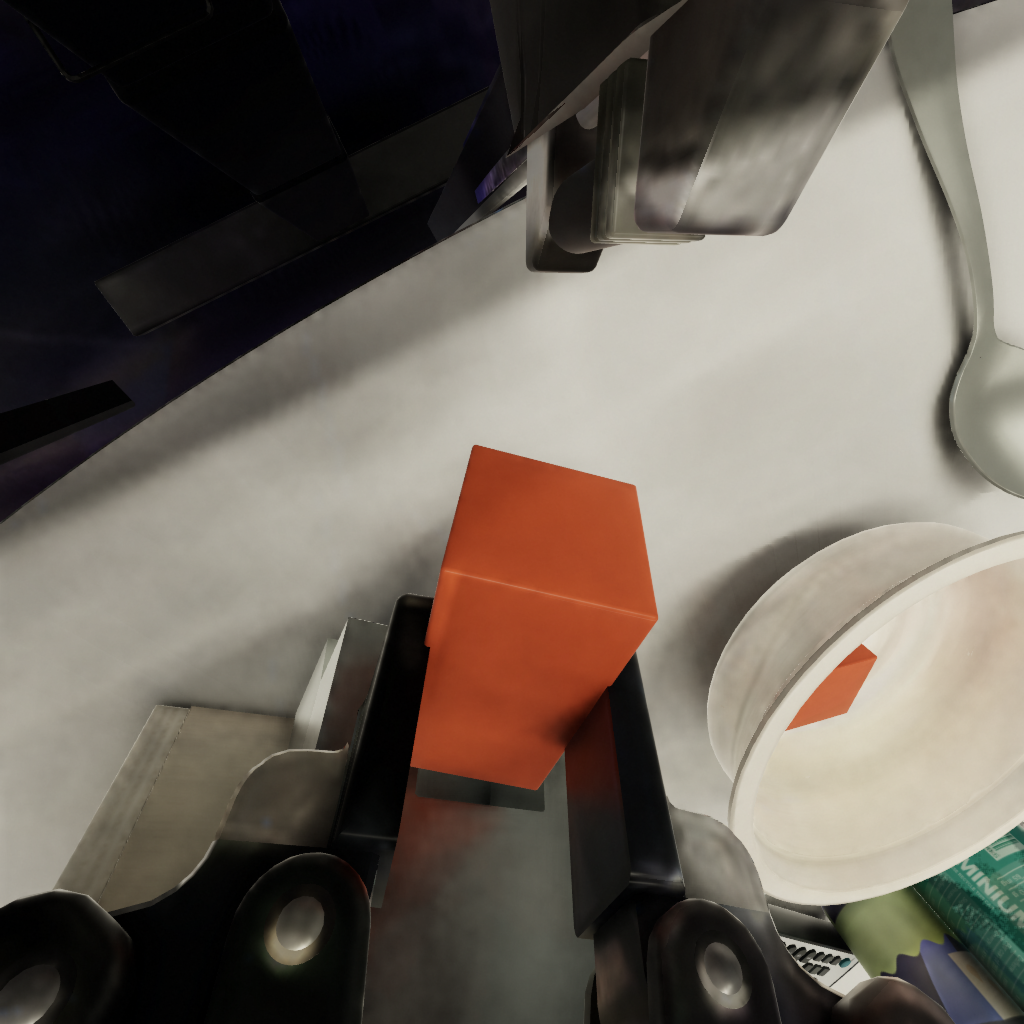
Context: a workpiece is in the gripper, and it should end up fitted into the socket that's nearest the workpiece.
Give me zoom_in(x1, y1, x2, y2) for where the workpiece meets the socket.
zoom_in(210, 420, 800, 1010)
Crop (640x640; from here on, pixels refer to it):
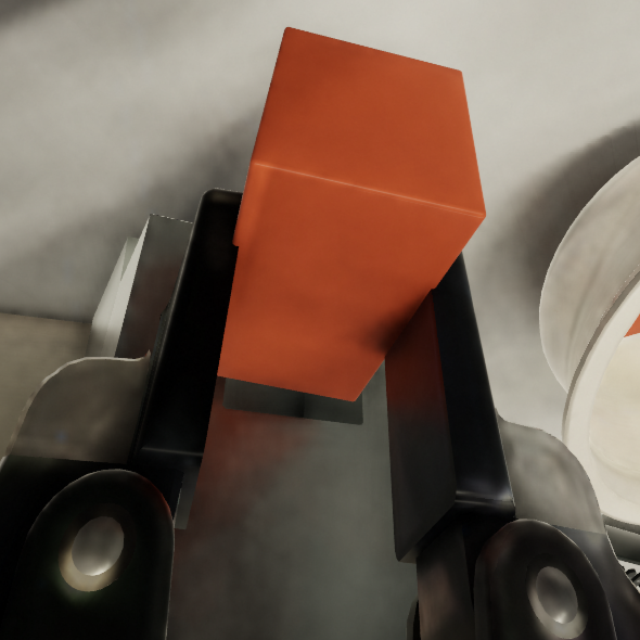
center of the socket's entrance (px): [298, 338]
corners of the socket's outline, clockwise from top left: [239, 259], [358, 284], [363, 425], [222, 408]
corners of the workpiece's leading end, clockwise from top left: [236, 240], [361, 267], [355, 403], [202, 374]
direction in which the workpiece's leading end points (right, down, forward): [-0.24, 0.73, 0.64]
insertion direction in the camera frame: [-0.42, 0.62, 0.66]
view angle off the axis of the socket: 29.2 degrees
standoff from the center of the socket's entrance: 0.70 cm
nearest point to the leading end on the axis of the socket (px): [311, 327]

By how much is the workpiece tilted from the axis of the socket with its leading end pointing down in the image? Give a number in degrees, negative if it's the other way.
5.4

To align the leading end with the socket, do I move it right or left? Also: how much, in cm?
right, 0.48 cm

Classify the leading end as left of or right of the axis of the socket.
left

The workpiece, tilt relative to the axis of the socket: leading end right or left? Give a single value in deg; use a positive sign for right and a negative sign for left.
11.1

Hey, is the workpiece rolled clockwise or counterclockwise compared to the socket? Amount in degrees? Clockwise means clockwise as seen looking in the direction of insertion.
clockwise, 6.6 degrees

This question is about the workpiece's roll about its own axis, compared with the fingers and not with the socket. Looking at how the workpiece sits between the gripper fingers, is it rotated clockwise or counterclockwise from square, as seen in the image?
Clockwise

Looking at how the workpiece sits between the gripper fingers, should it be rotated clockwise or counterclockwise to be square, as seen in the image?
Counterclockwise

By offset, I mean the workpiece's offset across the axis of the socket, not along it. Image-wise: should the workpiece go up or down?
Down

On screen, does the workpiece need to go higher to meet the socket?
No

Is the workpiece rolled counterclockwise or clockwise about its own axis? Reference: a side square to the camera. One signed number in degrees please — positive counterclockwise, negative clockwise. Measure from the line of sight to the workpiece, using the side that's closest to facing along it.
13.4
